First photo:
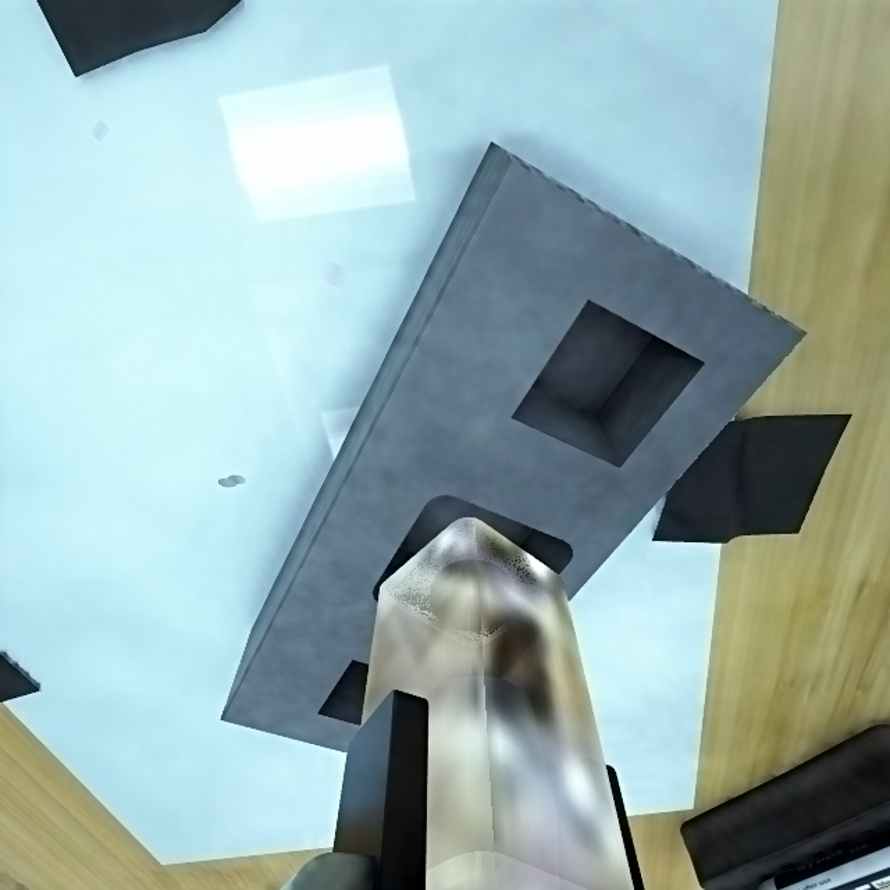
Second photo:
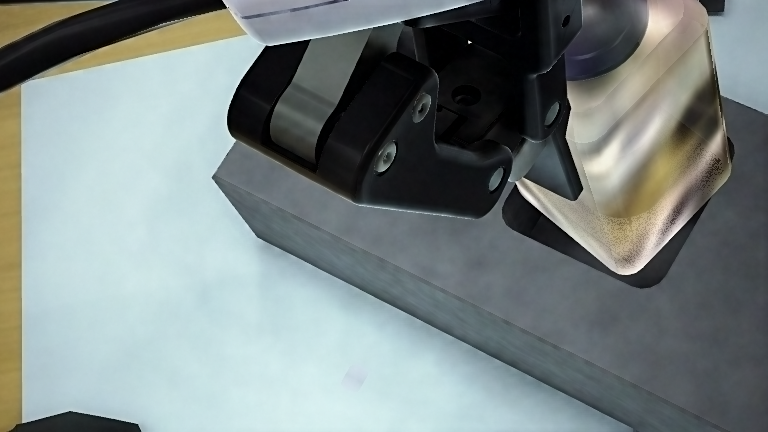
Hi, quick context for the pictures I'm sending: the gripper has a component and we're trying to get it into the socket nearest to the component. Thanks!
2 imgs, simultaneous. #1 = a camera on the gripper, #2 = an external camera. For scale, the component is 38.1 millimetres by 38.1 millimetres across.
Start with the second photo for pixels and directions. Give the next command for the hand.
Twist the component 13.9° anticlockwise, as seen from its back end. Then push it straight in.

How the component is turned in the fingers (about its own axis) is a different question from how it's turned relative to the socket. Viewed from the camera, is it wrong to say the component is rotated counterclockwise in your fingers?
Yes

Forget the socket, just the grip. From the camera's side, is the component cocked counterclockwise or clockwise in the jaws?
clockwise
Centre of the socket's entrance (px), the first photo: (470,574)
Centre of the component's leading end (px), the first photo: (471,585)
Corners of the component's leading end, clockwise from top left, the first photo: (372,589), (466,507), (571,581), (474,649)
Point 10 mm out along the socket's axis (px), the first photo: (472,603)
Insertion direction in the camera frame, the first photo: [-0.02, -0.53, 0.85]
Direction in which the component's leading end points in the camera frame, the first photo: [0.01, -0.54, 0.84]
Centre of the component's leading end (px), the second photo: (623,177)
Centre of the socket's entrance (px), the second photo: (617,181)
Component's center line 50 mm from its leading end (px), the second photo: (596,80)
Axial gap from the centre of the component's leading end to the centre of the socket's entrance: 2.1 mm
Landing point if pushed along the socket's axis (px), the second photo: (624,181)
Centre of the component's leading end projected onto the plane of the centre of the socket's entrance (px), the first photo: (470,579)
